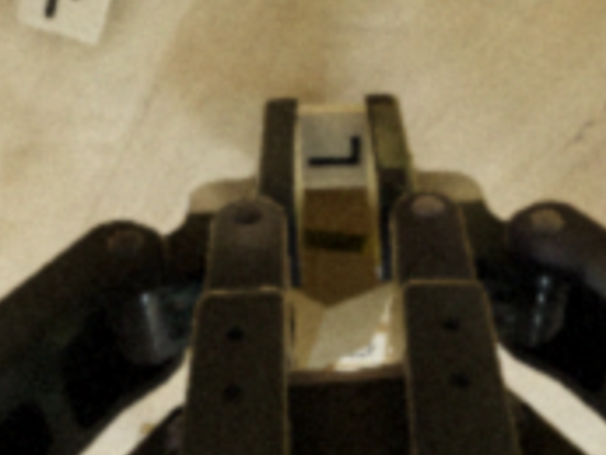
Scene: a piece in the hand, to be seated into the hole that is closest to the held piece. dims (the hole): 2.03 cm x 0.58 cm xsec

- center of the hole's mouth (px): (325, 240)
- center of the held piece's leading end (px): (336, 183)
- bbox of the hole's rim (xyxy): [281, 225, 369, 255]
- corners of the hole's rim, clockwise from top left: (282, 225), (367, 235), (369, 255), (281, 245)
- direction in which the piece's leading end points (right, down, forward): [0.00, 0.87, 0.49]
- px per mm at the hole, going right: 4.3
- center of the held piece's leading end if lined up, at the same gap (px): (337, 203)
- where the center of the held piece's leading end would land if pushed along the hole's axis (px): (325, 221)
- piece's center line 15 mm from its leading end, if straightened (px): (350, 135)
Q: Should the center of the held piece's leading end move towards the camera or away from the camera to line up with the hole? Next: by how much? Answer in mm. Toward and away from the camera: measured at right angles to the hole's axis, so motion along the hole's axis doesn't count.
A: towards, 6 mm
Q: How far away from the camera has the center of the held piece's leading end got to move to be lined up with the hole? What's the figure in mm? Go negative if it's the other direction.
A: -6
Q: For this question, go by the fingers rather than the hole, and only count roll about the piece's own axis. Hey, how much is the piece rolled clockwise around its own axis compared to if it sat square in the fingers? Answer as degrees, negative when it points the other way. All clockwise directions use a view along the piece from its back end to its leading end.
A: +1
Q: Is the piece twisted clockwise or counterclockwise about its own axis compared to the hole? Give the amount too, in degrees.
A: clockwise, 2 deg
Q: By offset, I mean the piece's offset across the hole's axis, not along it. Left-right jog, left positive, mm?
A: -1 mm
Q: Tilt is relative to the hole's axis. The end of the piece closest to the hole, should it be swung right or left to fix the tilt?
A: It should be swung left.
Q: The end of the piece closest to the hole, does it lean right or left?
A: It leans right.
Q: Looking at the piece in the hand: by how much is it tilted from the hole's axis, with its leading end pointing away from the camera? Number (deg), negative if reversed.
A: -12
